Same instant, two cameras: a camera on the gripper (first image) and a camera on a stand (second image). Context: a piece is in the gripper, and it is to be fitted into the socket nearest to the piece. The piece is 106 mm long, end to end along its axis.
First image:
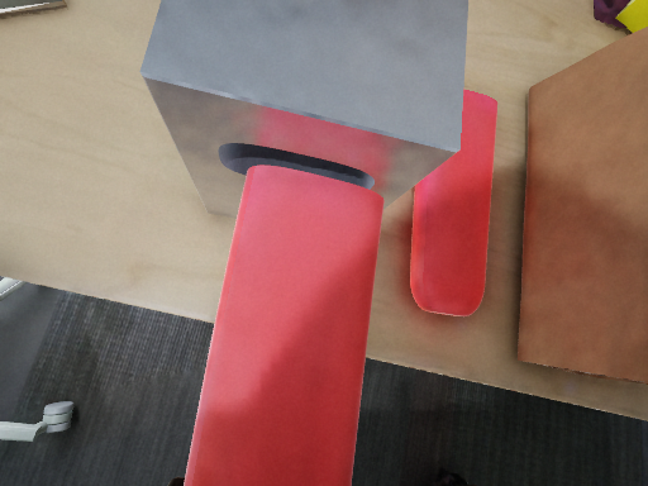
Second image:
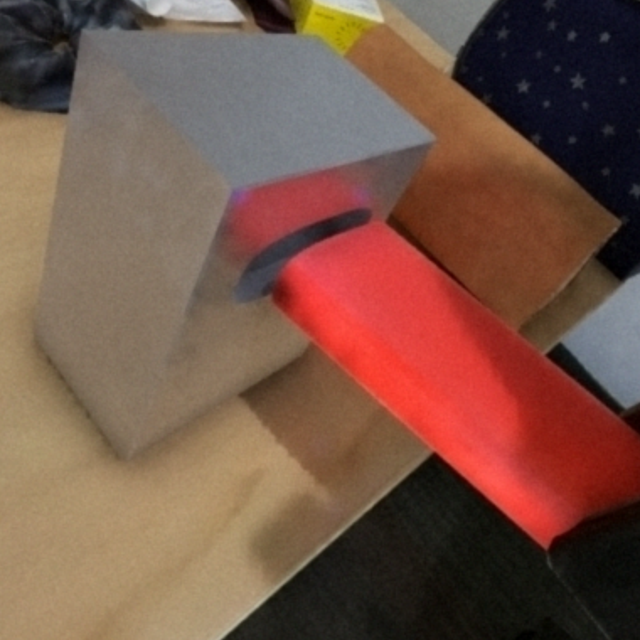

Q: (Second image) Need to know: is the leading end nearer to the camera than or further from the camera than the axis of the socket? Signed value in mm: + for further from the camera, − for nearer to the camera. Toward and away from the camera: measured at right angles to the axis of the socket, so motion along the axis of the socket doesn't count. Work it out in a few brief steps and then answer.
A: The second image: leading end at (334, 261), socket at (309, 252)
The first image: leading end at (316, 191), socket at (297, 172)
Let g be the gap along the axis, d the offset away from the second image's camera, and s the offset to the right in the second image
s ≈ 3.0 mm
In the second image it looks 6.1 mm out along the axis: 0.94 g + 0.35 d = 6.1
In the first image it looks 6.5 mm across the axis (right is positive): 0.7 d + 0.71 s = 6.5
Solving: g = 4.2 mm, d = 6.2 mm
So: 6.2
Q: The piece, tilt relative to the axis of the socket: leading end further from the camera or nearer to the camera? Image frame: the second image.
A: Further
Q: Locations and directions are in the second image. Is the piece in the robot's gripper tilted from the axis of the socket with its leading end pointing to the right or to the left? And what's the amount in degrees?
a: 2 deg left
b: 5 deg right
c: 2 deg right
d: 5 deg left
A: d
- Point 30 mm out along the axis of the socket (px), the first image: (281, 270)
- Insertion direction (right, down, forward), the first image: [0.14, -0.97, 0.22]
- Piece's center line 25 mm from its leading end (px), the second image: (404, 321)
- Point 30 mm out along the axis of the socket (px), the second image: (391, 337)
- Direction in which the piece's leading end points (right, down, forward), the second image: [-0.73, -0.58, 0.36]
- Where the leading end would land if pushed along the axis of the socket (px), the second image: (323, 250)
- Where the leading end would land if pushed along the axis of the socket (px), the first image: (318, 179)
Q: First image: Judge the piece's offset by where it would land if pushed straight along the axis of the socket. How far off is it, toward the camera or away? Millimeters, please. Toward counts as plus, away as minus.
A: -2.4 mm
